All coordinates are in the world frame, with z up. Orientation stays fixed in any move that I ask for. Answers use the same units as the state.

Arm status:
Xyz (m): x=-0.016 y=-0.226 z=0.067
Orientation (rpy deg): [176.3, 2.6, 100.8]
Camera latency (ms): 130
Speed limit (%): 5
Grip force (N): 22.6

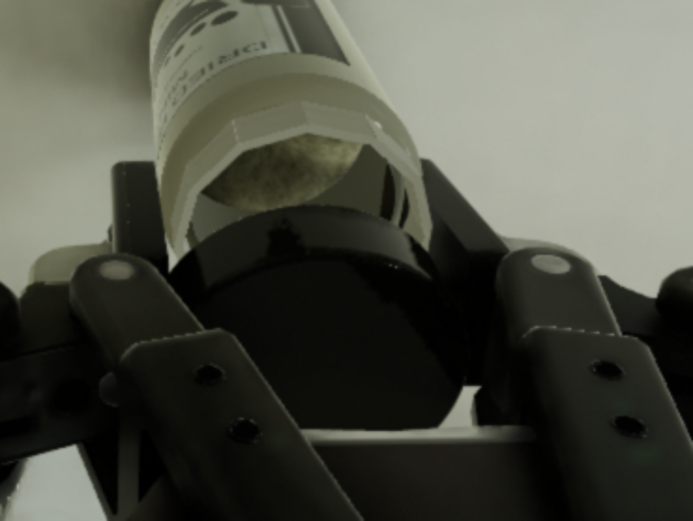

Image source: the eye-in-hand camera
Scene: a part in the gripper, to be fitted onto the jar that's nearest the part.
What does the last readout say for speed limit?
5%

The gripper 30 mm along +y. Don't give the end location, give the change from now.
x=0.000 y=0.030 z=0.000
